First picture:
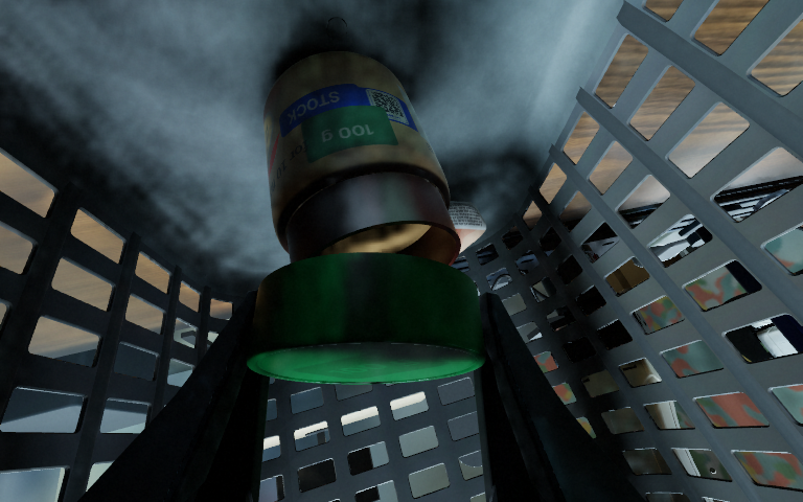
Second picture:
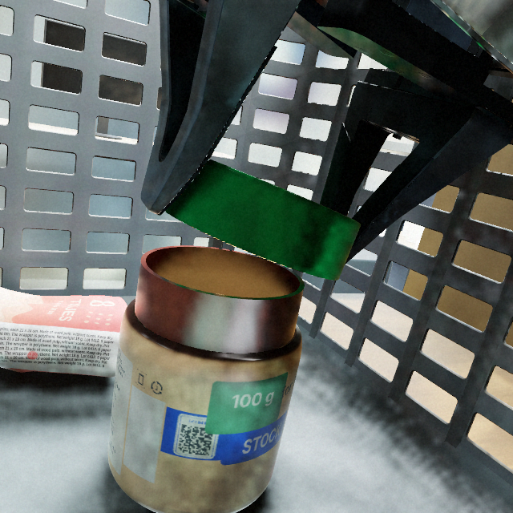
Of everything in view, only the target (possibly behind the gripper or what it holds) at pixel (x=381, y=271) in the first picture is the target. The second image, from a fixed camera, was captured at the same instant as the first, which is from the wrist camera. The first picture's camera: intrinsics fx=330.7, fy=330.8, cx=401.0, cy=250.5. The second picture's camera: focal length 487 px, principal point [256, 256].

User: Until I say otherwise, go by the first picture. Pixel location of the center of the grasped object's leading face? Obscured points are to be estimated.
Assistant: [370, 302]
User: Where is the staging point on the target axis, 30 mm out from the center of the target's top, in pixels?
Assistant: [404, 356]
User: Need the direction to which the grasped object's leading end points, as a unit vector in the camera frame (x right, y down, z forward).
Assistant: [-0.03, -0.87, 0.48]
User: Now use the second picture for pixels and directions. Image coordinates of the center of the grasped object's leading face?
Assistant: [250, 241]
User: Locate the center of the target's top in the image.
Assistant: [224, 268]
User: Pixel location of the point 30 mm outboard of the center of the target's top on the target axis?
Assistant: [238, 186]
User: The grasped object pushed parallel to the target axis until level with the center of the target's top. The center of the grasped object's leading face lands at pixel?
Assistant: [244, 273]
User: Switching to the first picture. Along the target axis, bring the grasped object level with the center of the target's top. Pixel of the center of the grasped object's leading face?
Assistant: [363, 270]
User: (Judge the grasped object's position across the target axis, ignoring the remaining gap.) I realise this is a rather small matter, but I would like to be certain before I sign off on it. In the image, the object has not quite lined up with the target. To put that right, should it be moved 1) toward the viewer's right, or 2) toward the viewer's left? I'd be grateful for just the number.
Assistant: 1
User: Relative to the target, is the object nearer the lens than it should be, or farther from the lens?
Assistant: Nearer
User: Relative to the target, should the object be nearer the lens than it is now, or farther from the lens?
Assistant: Farther
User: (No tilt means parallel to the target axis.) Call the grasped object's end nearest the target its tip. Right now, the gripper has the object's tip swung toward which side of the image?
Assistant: Right
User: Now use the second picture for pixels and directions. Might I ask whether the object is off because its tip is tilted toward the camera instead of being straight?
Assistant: Yes
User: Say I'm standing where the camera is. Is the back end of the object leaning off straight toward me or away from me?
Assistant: Away
